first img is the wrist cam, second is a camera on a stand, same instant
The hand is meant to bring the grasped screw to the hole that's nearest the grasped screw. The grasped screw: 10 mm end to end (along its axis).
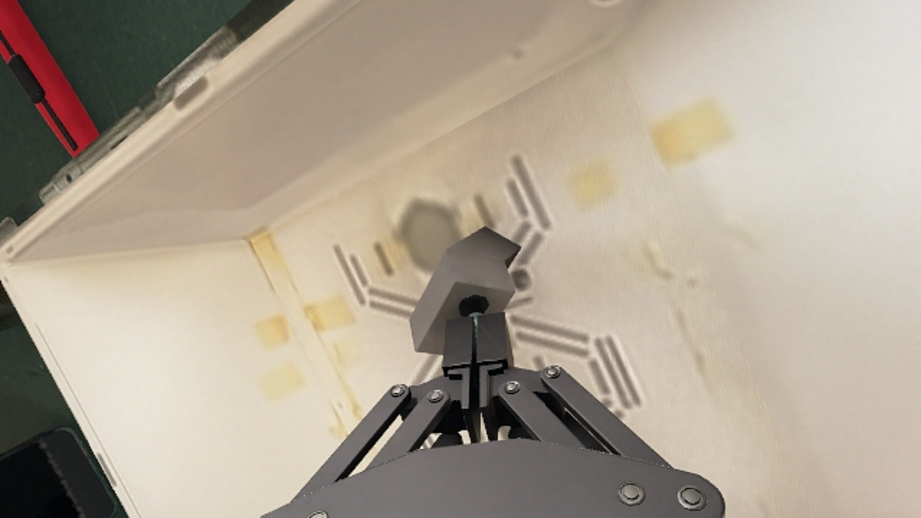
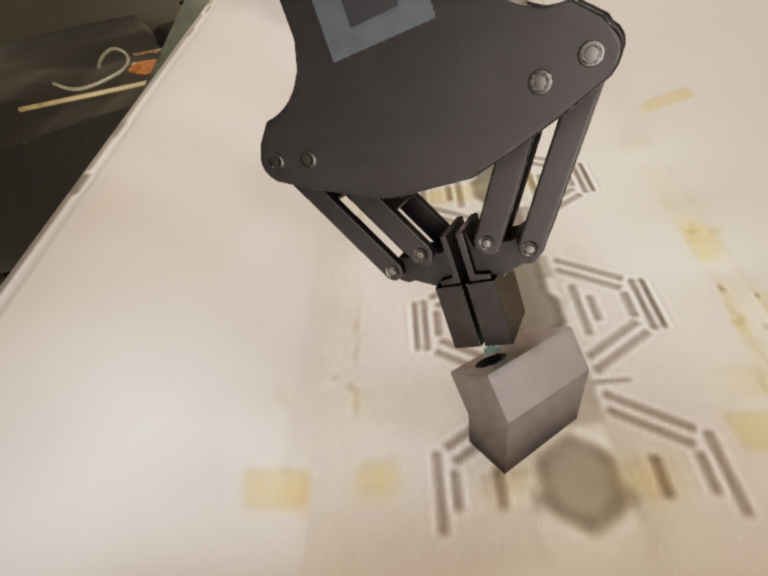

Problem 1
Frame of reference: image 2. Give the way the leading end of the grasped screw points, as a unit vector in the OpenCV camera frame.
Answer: [0.27, 0.96, 0.05]
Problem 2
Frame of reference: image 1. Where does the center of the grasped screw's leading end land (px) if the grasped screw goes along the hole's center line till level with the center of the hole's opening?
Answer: (474, 313)
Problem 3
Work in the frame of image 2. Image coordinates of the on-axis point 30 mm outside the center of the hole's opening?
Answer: (448, 261)
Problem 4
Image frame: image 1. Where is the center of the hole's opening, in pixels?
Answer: (473, 306)
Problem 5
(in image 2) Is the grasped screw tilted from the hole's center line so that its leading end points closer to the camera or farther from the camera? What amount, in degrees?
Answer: closer, 1 degree
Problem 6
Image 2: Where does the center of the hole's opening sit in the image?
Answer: (490, 360)
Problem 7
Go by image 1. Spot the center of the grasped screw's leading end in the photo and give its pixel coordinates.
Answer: (475, 316)
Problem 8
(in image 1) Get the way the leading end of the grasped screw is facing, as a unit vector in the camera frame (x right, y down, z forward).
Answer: [-0.10, -0.74, 0.67]
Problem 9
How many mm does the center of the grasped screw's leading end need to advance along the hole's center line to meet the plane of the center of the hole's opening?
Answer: 1.0 mm
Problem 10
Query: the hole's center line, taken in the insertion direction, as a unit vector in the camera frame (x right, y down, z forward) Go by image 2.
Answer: [0.40, 0.91, 0.06]
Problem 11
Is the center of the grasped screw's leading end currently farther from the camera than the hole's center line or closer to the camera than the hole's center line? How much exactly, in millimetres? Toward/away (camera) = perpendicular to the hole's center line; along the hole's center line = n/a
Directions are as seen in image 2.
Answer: farther, 2.7 mm
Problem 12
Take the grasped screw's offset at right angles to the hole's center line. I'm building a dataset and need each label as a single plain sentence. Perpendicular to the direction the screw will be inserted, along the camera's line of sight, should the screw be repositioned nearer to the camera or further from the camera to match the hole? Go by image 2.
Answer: It should be repositioned nearer to the camera.
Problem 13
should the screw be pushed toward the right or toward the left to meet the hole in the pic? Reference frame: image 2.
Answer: toward the left
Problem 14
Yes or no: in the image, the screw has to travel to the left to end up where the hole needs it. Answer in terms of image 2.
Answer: Yes
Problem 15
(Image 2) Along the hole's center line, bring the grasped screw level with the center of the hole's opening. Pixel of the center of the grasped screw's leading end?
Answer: (494, 356)
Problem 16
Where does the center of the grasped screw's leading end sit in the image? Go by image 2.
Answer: (493, 352)
